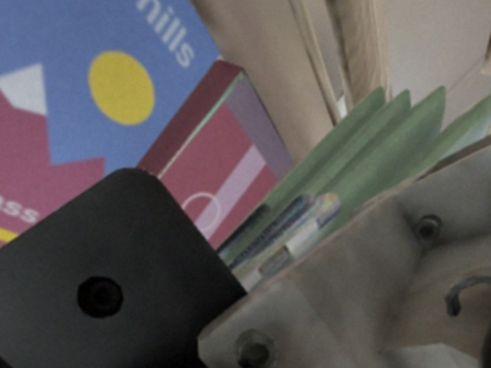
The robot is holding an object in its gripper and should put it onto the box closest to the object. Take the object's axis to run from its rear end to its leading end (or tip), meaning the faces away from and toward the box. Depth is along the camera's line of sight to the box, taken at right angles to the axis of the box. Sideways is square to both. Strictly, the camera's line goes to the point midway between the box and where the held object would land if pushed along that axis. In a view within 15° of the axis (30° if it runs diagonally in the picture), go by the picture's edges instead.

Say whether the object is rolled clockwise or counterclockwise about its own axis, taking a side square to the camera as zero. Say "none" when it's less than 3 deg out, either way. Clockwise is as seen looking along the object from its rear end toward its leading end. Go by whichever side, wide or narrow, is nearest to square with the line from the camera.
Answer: clockwise

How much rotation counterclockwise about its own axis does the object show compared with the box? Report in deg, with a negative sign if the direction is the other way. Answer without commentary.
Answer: -6

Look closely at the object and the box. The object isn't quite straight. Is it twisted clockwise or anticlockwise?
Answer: clockwise

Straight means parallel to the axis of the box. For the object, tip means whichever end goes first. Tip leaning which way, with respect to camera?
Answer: Toward the camera.

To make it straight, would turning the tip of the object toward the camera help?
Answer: No

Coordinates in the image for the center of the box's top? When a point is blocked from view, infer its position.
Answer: x=199, y=210

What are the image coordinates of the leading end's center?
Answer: x=271, y=253

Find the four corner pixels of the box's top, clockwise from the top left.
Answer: x=243, y=66, x=296, y=161, x=171, y=301, x=77, y=271

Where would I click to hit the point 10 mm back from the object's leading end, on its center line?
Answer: x=280, y=262

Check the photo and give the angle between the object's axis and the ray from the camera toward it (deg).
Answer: 59 deg

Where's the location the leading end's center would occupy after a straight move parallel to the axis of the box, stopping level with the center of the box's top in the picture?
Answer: x=215, y=198
